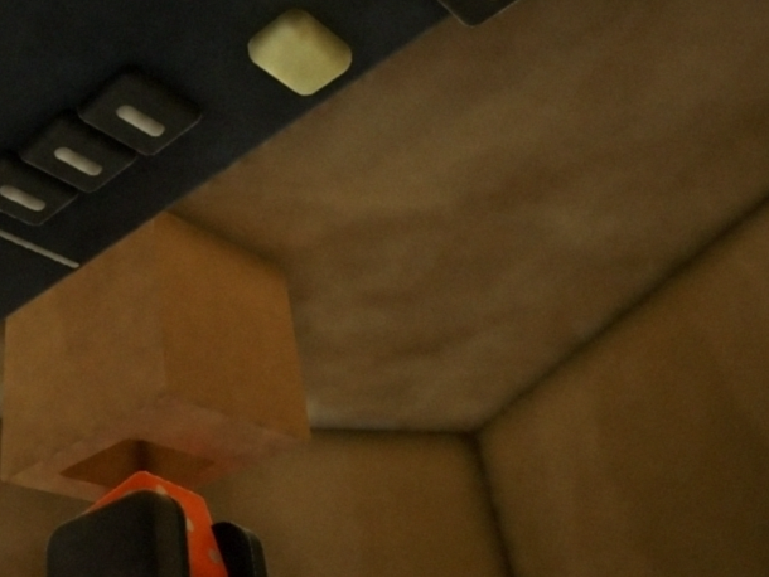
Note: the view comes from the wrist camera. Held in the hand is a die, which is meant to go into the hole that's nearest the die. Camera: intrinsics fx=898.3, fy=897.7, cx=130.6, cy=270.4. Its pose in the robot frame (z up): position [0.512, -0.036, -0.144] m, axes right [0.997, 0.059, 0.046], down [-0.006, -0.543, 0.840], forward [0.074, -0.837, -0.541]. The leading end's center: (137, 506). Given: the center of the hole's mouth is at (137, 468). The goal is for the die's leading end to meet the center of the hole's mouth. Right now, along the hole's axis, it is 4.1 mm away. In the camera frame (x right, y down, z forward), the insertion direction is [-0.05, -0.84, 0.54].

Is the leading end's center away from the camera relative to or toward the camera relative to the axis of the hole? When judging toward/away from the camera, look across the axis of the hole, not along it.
Away
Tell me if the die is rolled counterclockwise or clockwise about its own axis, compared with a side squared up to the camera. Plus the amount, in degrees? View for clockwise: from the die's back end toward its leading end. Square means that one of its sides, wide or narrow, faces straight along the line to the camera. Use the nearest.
Counterclockwise, 34.8°
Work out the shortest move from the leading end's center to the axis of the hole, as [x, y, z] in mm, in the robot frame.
[-0.2, 5.3, 0.0]
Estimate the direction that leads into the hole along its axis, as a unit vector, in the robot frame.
[0.00, 0.00, -1.00]
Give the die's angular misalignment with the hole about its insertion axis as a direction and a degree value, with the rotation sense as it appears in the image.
clockwise 8.4 deg
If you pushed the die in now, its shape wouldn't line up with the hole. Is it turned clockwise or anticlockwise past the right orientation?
It's turned clockwise past it.
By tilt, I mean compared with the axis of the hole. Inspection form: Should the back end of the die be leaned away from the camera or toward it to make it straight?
The back end should be leaned 14.1° away from the camera.
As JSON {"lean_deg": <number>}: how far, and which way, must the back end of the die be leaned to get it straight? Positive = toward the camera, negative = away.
{"lean_deg": -14.1}
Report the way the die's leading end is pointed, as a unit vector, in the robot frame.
[-0.17, -0.25, -0.95]
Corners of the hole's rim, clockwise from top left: (54, 474), (130, 436), (220, 462), (143, 495)
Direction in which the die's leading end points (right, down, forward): [-0.23, -0.66, 0.72]
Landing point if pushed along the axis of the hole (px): (136, 480)
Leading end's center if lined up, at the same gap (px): (138, 495)
